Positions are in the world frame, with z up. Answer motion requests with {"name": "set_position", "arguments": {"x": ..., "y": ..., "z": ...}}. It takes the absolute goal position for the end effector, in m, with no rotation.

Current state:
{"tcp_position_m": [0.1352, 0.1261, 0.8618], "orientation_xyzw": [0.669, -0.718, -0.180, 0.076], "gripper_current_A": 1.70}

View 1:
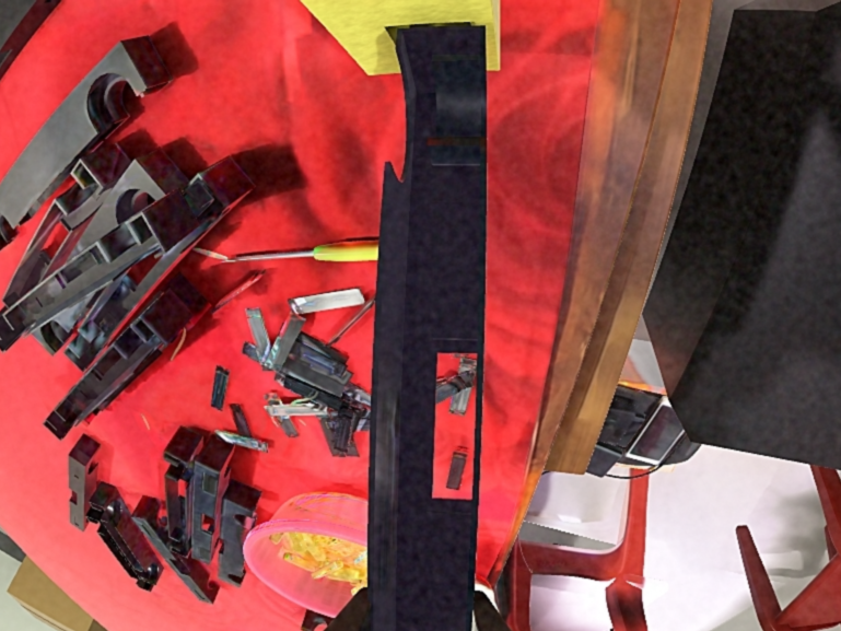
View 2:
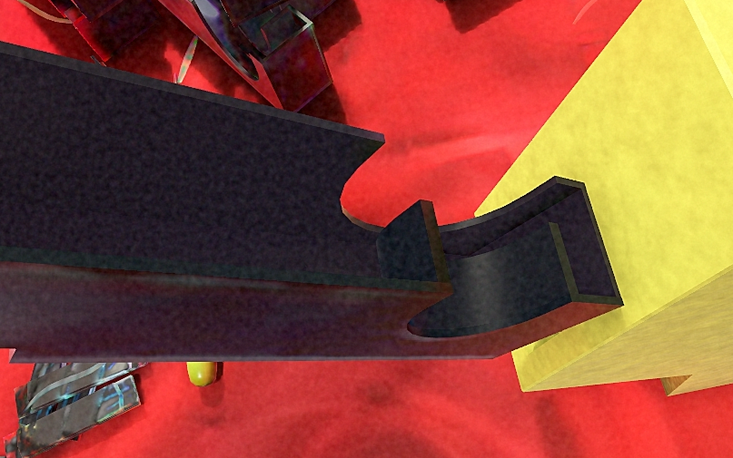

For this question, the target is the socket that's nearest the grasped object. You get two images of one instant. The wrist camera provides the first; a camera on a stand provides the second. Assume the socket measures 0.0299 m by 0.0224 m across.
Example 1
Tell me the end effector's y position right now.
0.1261
